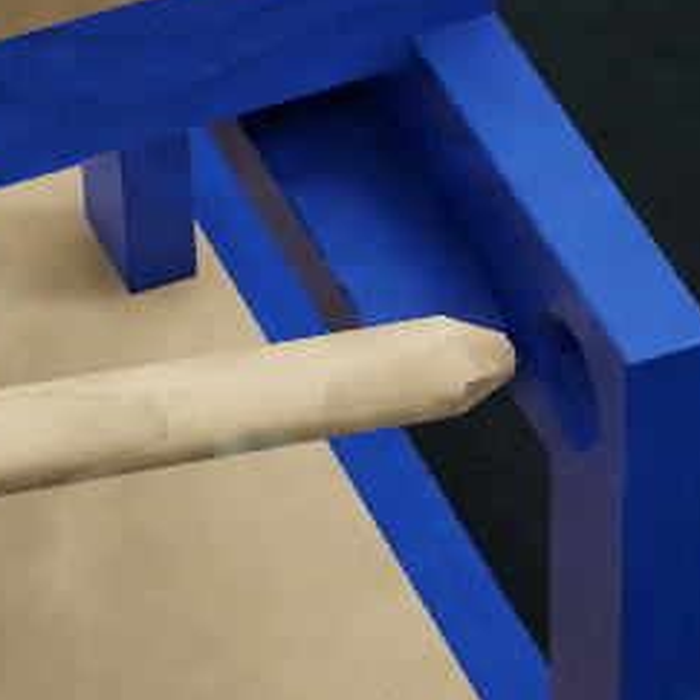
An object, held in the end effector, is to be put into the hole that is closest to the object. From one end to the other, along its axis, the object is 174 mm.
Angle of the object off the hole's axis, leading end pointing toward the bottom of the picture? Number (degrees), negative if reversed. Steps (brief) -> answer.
Leading end at (507, 355)
30 mm back along its center line: (167, 414)
If it were straight, that would be at (157, 465)
The difference has a component of 45.1 px toward the top of the picture
At about 12.79 px/mm, that's 45.1 / 12.79 = 3.5 mm
Its tail end leans asin(3.5 / 30) = 7° that way, so its leading end points toward the bottom of the picture
=> 7
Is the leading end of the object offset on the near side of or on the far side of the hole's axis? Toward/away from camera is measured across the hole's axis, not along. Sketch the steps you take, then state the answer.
Leading end at (507, 355), hole at (568, 379)
Gap along the axis ≈ 3.2 mm
Pushed straight in, it lands at (543, 344)
Its miss has a component of 12.8 px to the far side
Scale that way ≈ 3.7 px/mm
Offset = 12.8 / 3.7 = 3.5 mm
=> Far side
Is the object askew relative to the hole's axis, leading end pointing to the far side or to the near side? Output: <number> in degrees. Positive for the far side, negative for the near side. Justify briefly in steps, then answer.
If it were straight, the object would be seen about 73° from end-on
It's seen about 63° from end-on
Its tail end leans 73 - 63 = 10° to the near side, so its leading end points to the far side
=> 10
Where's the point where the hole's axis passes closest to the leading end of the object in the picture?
(532, 390)
